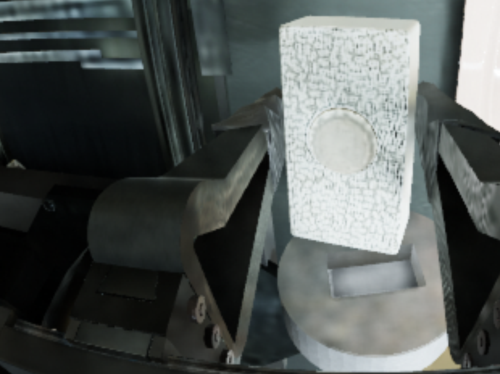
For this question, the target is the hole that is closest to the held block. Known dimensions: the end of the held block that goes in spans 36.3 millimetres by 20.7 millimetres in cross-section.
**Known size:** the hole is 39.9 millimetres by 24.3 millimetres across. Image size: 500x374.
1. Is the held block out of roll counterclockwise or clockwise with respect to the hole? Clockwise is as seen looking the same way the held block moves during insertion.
clockwise
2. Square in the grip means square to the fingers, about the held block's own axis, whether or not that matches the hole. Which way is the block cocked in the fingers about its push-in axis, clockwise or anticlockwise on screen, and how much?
clockwise, 15°
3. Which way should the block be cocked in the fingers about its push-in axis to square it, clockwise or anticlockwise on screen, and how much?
anticlockwise, 15°
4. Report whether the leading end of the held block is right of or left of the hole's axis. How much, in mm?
10.0 mm left
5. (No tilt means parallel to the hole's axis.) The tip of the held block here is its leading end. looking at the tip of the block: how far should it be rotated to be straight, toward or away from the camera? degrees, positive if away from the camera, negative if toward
+11°
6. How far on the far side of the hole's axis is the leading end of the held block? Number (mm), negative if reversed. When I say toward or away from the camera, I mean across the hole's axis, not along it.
-13.3
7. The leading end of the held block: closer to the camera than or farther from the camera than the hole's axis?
closer
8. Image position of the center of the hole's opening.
[375, 269]
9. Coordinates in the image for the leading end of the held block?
[351, 228]
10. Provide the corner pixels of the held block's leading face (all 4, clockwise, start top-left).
[311, 204], [408, 220], [397, 256], [290, 236]
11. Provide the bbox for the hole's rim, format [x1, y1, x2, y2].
[325, 243, 426, 298]
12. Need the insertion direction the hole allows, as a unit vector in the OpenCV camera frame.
[0.04, 0.83, 0.56]
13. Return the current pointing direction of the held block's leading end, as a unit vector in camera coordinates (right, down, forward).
[0.02, 0.92, 0.39]
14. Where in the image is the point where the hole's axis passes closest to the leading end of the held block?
[380, 203]
